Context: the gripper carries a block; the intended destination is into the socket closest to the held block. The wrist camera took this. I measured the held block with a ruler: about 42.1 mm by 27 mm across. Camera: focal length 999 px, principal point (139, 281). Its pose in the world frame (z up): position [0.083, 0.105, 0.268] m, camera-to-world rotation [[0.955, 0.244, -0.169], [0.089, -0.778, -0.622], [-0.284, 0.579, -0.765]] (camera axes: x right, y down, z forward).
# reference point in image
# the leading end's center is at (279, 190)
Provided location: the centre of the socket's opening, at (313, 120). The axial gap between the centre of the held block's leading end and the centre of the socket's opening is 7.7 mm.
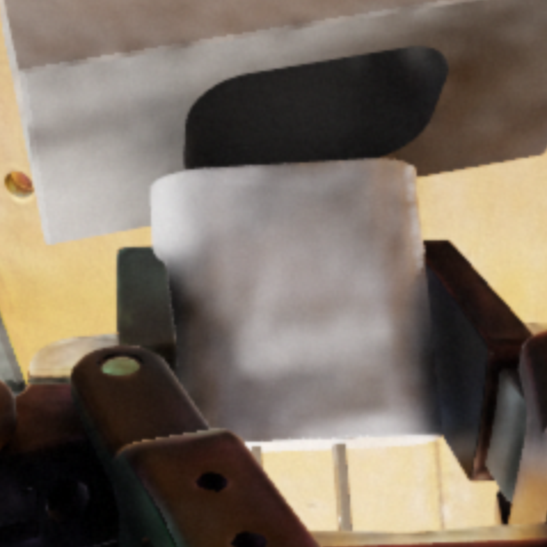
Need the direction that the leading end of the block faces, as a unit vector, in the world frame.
[-0.31, 0.62, -0.73]
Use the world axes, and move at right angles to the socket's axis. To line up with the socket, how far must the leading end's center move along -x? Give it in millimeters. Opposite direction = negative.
-6.3
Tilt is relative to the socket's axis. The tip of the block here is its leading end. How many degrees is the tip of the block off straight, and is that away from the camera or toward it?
14°, toward the camera
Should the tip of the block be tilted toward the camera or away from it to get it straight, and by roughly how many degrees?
Away from the camera, 14°
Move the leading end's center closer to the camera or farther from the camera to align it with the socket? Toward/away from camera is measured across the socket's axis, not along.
Closer
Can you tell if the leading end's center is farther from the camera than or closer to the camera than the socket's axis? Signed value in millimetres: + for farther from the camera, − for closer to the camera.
4.2
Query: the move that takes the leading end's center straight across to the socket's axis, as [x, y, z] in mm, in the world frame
[6.3, 7.6, -0.7]
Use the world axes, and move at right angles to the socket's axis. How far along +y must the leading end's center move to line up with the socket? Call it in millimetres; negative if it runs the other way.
7.6
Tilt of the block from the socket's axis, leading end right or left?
Right
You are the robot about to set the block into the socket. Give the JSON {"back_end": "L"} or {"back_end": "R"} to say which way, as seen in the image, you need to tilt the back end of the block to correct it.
{"back_end": "R"}
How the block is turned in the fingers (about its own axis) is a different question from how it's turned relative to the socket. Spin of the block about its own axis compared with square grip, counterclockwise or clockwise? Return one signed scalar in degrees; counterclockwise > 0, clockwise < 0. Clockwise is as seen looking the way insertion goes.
6
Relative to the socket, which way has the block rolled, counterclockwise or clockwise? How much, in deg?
Counterclockwise, 6 deg
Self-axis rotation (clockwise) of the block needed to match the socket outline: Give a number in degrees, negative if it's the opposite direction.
6
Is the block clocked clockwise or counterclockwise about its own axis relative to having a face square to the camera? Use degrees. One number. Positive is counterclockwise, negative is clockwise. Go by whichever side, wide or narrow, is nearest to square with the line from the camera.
-4
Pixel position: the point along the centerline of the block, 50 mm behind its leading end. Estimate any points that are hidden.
(300, 502)
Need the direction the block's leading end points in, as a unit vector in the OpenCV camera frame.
[-0.03, -0.97, 0.22]
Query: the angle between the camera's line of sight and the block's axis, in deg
72 deg
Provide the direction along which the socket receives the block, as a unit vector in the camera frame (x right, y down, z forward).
[-0.21, -0.84, 0.50]
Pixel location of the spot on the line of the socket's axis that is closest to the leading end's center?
(327, 157)
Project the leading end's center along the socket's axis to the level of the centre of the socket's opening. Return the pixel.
(266, 154)
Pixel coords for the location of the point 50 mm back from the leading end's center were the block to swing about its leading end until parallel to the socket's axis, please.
(380, 476)
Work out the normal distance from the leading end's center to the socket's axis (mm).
9.9 mm
